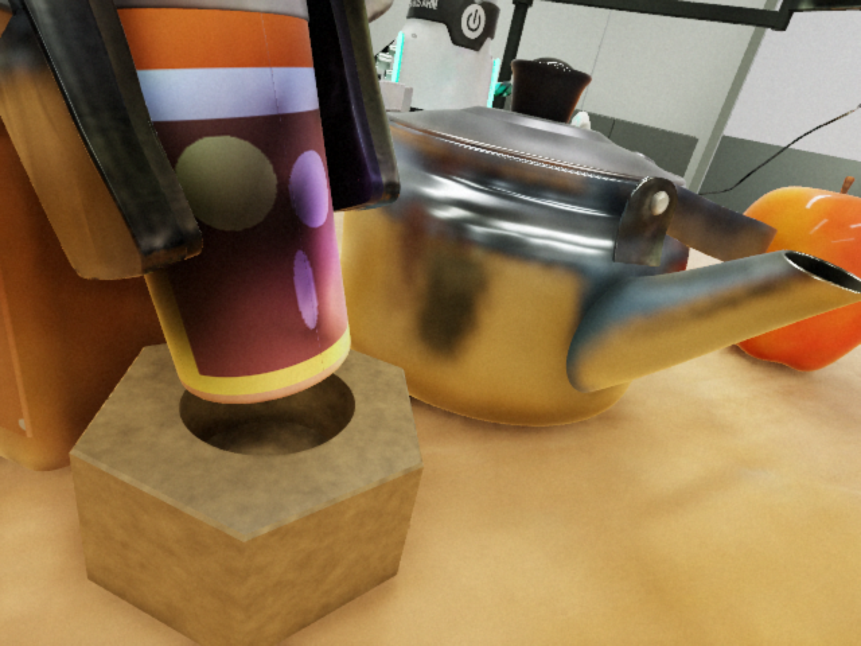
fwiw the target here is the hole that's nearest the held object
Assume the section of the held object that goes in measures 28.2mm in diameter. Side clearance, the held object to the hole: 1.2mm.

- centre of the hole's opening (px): (272, 399)
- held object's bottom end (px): (269, 361)
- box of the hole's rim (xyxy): [179, 357, 354, 455]
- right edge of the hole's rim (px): (355, 401)
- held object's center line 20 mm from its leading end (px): (246, 248)
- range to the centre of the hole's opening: 9.7 cm
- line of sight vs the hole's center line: 54.2°
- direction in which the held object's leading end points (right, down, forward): [0.03, 0.89, 0.45]
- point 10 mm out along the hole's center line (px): (275, 353)
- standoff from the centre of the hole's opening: 10.1 mm
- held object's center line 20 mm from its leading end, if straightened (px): (276, 250)
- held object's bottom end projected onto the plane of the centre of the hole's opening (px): (266, 409)
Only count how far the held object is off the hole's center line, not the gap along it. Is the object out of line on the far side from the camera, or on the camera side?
On the camera side, 2.8 mm.
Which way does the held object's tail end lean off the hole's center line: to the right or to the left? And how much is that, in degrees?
left, 12.6°
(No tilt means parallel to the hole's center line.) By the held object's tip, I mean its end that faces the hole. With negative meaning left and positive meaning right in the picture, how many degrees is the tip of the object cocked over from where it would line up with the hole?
12.6°
